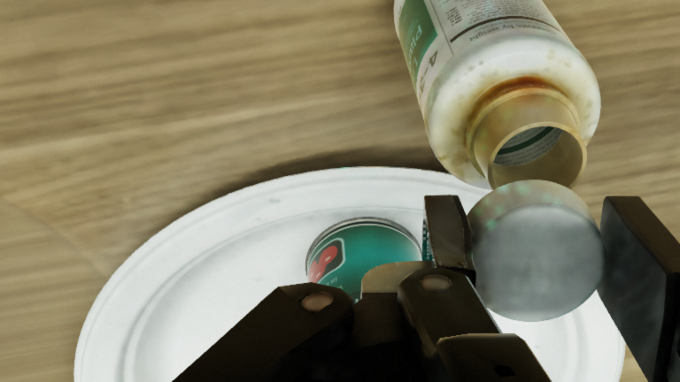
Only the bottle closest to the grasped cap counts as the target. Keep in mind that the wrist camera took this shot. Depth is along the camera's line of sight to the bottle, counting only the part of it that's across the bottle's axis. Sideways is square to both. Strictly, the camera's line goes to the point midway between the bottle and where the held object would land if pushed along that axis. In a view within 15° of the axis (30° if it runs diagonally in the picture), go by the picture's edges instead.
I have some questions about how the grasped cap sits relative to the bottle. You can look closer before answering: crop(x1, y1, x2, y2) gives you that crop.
crop(360, 80, 650, 370)
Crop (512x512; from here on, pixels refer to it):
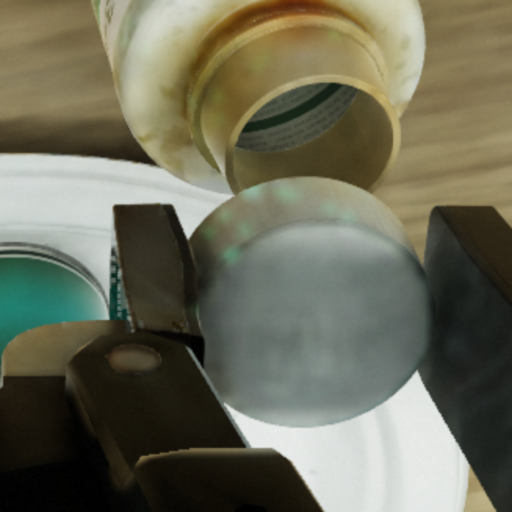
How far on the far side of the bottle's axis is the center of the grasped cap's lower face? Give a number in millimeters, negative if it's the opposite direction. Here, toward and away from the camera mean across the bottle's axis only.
2.5
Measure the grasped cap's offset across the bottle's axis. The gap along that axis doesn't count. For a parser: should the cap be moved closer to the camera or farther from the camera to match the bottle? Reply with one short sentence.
It should be moved closer to the camera.
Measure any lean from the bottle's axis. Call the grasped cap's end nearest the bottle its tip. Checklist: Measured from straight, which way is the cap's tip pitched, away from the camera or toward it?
The tip is pitched 10° away from the camera.
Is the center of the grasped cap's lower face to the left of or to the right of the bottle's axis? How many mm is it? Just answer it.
8.4 mm left
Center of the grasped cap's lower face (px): [293, 281]
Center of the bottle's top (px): [313, 152]
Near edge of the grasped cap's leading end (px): [248, 184]
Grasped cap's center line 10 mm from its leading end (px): [310, 325]
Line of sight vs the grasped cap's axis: 31°
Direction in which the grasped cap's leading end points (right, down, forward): [0.02, -0.43, 0.90]
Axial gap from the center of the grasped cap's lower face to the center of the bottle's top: 18.1 mm
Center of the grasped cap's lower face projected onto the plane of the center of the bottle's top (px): [256, 193]
